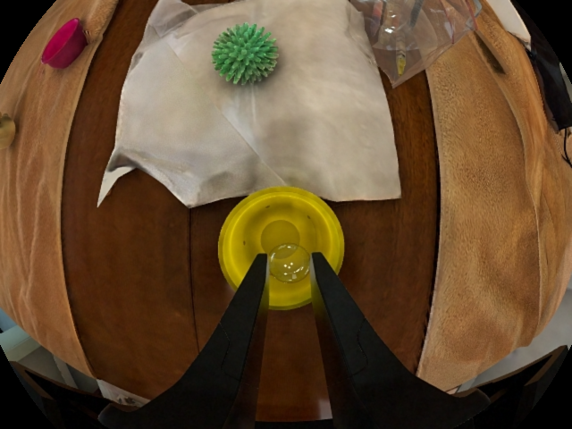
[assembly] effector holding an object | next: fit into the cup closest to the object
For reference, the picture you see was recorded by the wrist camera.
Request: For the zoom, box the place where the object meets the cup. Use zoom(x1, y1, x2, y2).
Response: zoom(190, 160, 390, 360)
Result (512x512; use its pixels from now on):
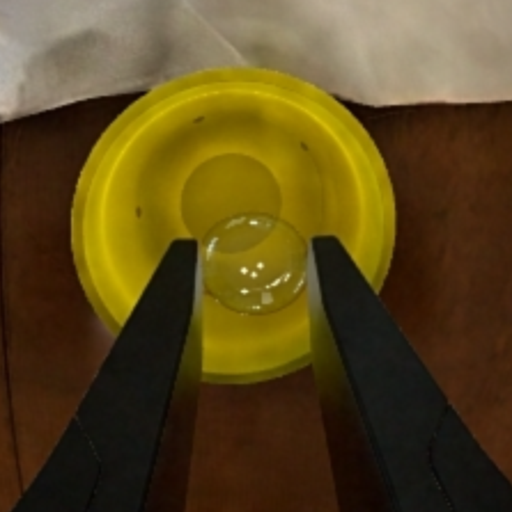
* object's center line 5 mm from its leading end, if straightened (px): (255, 265)
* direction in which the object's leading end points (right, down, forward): [-0.07, -0.21, 0.98]
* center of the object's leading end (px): (253, 258)
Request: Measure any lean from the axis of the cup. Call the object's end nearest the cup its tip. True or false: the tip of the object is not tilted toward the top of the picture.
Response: False
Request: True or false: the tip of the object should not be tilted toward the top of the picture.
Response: True
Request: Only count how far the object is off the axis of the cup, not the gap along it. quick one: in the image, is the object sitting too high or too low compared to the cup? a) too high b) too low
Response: b
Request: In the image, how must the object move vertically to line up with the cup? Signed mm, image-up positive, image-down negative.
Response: +3.2 mm
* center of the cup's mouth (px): (234, 235)
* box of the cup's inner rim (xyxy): [83, 82, 384, 373]
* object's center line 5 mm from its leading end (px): (255, 270)
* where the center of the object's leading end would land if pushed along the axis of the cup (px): (252, 252)
